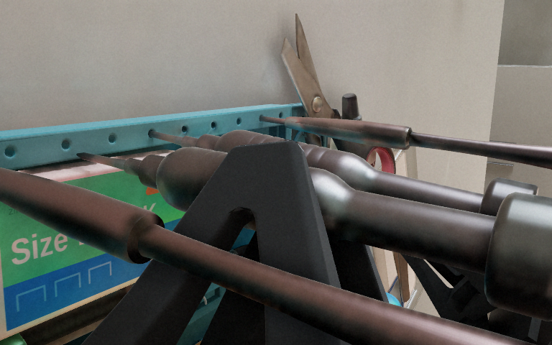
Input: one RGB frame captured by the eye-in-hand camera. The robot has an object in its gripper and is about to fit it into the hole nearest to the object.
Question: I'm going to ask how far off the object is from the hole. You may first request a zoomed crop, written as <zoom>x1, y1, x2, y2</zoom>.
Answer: <zoom>40, 100, 160, 220</zoom>
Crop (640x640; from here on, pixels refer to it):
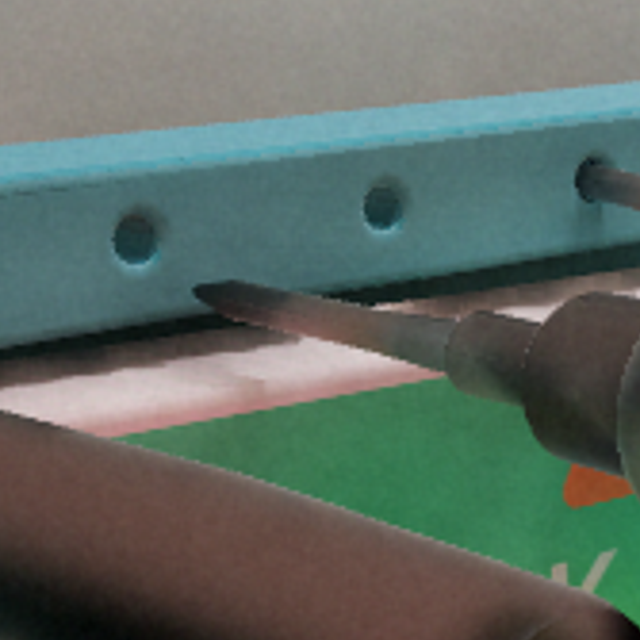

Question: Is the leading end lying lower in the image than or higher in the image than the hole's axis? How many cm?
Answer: 0.20 cm lower

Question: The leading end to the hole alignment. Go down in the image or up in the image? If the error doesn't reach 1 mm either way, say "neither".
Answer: up

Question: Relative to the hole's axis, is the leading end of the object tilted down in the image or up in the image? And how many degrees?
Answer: 1° up

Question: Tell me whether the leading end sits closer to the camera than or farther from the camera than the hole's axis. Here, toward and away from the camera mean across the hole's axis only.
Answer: farther
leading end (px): [198, 291]
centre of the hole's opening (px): [139, 240]
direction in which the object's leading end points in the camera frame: [-0.83, -0.16, 0.53]
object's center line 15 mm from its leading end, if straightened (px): [396, 327]
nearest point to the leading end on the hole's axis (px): [155, 243]
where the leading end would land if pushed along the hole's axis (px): [182, 288]
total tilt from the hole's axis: 1°
